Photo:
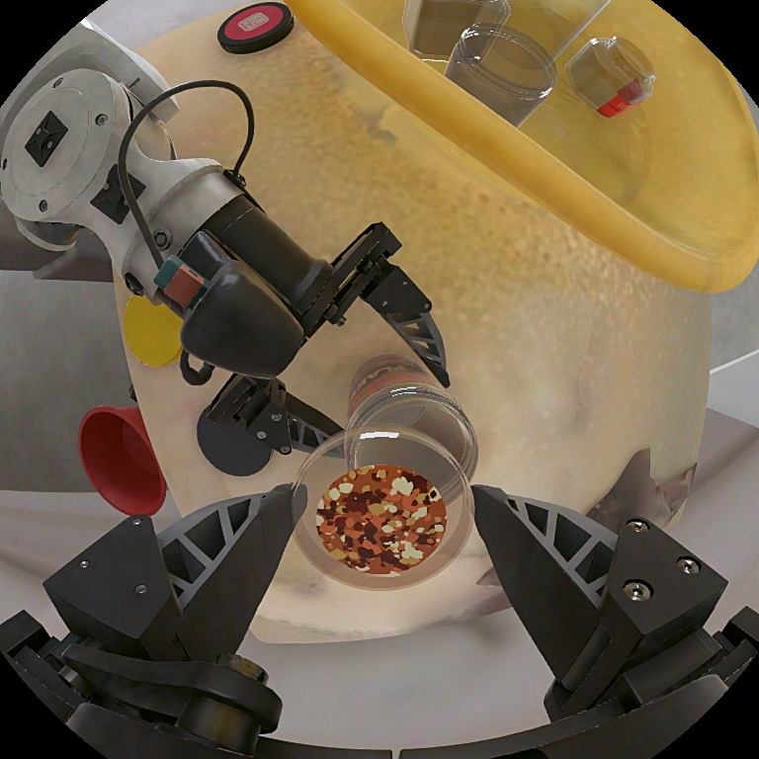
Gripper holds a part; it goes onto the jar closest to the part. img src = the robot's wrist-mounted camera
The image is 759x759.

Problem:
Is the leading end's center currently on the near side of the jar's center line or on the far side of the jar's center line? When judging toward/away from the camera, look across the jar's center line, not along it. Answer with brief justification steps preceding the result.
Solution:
Leading end at (381, 508), jar at (416, 464)
Gap along the axis ≈ 24.9 mm
Pushed straight on, it lands at (377, 476)
Its miss has a component of 1.8 px to the far side
Scale that way ≈ 1.98 px/mm
Offset = 1.8 / 1.98 = 0.9 mm
Answer: far side
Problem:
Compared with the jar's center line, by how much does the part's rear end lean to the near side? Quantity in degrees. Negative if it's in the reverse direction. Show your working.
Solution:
Leading end at (381, 508)
10 mm back along its center line: (381, 521)
If it were straight, that would be at (383, 524)
The difference has a component of 3.0 px to the near side
At about 2.27 px/mm, that's 3.0 / 2.27 = 1.3 mm
Its rear end leans asin(1.3 / 10) = 7° that way, so its leading end points to the far side
Answer: 7
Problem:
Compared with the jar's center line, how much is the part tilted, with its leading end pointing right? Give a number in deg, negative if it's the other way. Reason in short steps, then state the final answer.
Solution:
Leading end at (381, 508)
10 mm back along its center line: (381, 521)
If it were straight, that would be at (383, 524)
The difference has a component of 0.9 px left
At about 2.93 px/mm, that's 0.9 / 2.93 = 0.3 mm
Its rear end leans asin(0.3 / 10) = 2° that way, so its leading end points right
Answer: 2
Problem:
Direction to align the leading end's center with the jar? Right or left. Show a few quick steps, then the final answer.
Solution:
Leading end at (381, 508), jar at (416, 464)
Gap along the axis ≈ 24.9 mm
Pushed straight on, it lands at (377, 476)
Its miss has a component of 40.5 px left
Scale that way ≈ 2.3 px/mm
Offset = 40.5 / 2.3 = 17.6 mm
Answer: right
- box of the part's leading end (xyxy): [293, 422, 469, 575]
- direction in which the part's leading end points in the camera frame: [0.00, -0.09, 1.00]
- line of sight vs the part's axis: 28°
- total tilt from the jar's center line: 8°
